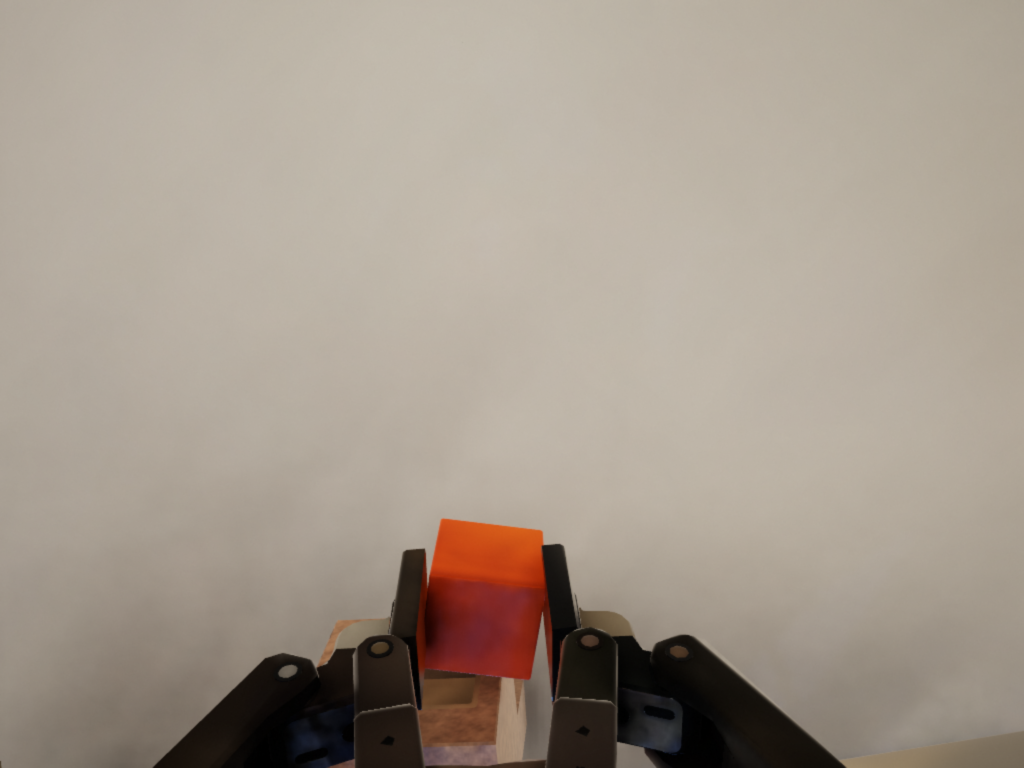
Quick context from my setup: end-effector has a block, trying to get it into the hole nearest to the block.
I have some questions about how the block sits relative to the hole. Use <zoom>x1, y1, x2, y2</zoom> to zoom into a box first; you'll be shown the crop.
<zoom>310, 358, 720, 768</zoom>
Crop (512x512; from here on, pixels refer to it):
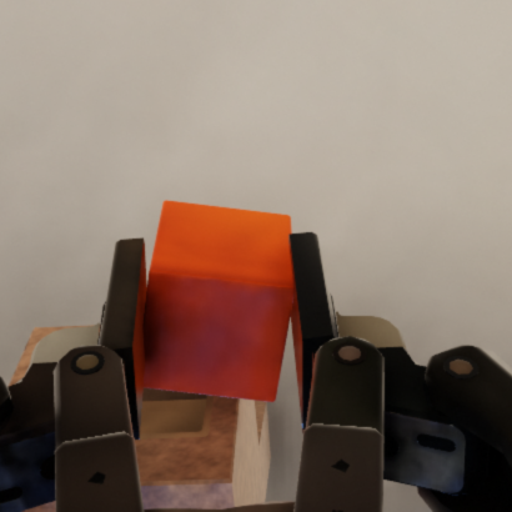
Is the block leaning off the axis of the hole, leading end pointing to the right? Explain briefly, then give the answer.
Leading end at (209, 351)
20 mm back along its center line: (220, 276)
If it were straight, that would be at (200, 274)
The difference has a component of 19.1 px to the right
At about 4.55 px/mm, that's 19.1 / 4.55 = 4.2 mm
Its tail end leans asin(4.2 / 20) = 12° that way, so its leading end points to the left
So: no
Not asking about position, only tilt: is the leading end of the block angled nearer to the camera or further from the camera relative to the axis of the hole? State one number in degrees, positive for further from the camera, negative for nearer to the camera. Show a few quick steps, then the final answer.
If it were straight, the block would be seen about 54° from end-on
It's seen about 52° from end-on
Its tail end leans 54 - 52 = 2° nearer to the camera, so its leading end points further from the camera
So: 2
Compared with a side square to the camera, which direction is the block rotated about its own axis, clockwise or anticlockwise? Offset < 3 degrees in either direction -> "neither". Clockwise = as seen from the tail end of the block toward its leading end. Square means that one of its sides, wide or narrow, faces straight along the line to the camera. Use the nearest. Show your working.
Across its leading end, its midline runs from (143, 343) to (274, 359)
Square to the camera, that would run from (143, 341) to (274, 360)
So it's rolled about 2° anticlockwise
So: neither
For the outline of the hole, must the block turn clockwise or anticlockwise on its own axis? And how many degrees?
2 degrees clockwise
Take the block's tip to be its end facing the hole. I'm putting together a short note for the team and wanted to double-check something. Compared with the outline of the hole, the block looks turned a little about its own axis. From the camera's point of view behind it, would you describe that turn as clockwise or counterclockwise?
Counterclockwise
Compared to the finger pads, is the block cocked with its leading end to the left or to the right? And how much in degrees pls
9 degrees left
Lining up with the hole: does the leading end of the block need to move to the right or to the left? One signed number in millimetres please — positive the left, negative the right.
16.4
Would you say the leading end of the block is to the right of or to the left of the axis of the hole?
right
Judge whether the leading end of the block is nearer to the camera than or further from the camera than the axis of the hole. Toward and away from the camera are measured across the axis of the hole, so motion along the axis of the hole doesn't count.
nearer
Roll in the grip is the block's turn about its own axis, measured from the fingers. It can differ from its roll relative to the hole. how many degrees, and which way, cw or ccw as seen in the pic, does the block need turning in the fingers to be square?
3° ccw
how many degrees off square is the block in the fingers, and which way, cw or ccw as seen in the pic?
3° cw
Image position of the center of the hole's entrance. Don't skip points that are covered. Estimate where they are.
(142, 386)
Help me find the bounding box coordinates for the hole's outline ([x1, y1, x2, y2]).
[60, 341, 214, 436]
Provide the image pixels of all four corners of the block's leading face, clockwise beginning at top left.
(150, 304), (273, 318), (275, 404), (135, 388)
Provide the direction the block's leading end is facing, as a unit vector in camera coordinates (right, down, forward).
[-0.13, 0.94, 0.32]
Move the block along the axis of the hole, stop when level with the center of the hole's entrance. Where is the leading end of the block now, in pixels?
(215, 403)
